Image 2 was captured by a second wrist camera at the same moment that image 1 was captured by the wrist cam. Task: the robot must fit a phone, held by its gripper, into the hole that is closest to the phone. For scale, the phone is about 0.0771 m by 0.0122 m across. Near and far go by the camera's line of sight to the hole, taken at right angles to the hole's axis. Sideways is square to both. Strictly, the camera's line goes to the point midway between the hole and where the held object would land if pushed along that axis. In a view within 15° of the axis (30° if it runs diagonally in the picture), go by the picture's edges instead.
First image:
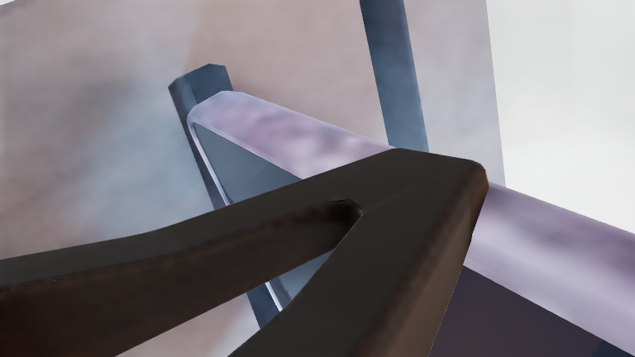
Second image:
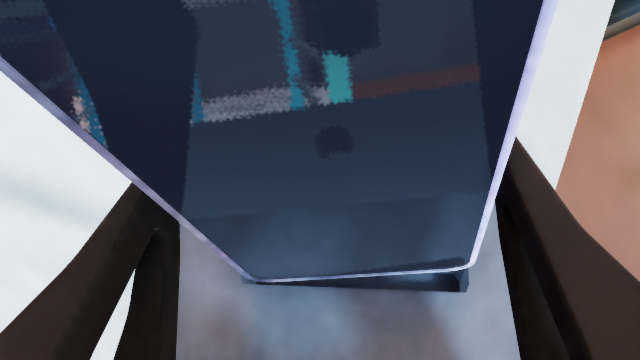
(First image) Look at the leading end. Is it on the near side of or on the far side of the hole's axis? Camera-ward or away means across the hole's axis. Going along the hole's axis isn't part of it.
Far side
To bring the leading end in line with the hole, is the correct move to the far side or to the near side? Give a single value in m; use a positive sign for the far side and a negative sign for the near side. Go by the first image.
-0.003
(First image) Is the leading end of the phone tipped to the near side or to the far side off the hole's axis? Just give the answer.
Far side
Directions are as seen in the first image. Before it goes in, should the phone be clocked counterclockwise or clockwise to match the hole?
clockwise
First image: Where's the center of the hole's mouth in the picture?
[246, 214]
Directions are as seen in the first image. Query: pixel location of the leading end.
[260, 226]
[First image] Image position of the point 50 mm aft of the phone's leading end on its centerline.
[379, 313]
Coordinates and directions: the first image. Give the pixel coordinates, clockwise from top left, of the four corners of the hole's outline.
[165, 82], [222, 57], [306, 313], [265, 342]
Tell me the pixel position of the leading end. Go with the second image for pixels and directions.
[359, 261]
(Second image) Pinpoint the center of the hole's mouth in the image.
[352, 267]
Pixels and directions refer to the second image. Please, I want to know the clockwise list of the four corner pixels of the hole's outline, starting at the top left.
[244, 244], [467, 251], [469, 292], [239, 283]
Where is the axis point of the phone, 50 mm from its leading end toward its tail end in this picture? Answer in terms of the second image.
[341, 214]
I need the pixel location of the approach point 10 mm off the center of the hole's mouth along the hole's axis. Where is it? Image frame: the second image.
[351, 258]
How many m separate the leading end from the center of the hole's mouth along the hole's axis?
0.005 m
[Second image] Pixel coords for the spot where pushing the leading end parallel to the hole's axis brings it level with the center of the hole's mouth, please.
[359, 265]
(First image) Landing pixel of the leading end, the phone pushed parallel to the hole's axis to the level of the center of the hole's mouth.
[251, 220]
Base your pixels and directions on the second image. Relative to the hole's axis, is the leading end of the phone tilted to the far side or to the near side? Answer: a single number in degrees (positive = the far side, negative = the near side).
3
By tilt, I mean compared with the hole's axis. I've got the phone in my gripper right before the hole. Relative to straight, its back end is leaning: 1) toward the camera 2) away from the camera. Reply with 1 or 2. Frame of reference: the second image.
1
